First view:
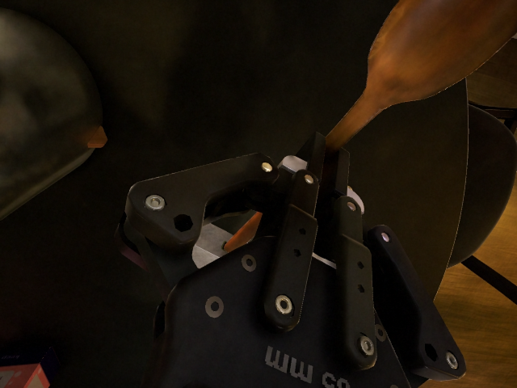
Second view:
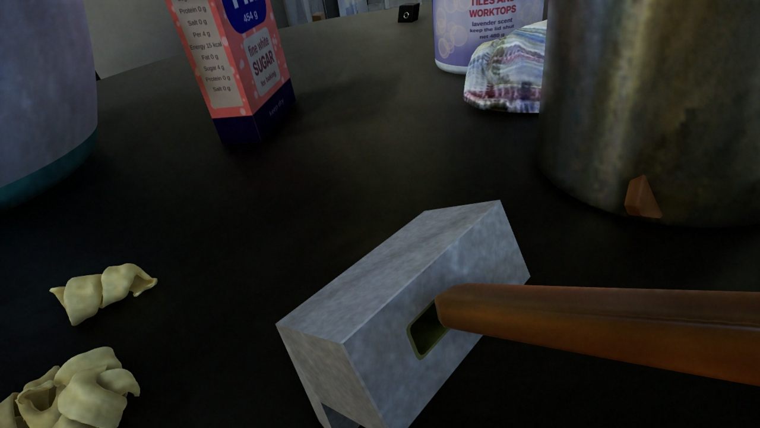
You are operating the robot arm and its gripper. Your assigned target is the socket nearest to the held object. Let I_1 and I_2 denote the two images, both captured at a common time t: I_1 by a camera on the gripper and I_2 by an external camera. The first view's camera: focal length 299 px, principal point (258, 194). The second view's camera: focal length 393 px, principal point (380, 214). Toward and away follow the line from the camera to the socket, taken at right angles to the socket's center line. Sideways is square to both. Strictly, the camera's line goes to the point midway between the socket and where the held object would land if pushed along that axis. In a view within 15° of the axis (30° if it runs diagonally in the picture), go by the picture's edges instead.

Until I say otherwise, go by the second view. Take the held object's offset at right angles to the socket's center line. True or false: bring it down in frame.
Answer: True
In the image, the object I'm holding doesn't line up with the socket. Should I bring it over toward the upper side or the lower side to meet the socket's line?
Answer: lower
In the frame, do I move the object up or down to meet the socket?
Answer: down
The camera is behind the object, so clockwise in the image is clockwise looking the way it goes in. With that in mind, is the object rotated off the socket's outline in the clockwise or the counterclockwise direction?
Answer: It's rotated off in the clockwise direction.
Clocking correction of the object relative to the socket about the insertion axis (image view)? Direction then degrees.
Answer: CCW 12 deg
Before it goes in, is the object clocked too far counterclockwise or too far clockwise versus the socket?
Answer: clockwise
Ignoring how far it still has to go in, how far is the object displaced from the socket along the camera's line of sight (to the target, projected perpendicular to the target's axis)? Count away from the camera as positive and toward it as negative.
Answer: -2.5 mm
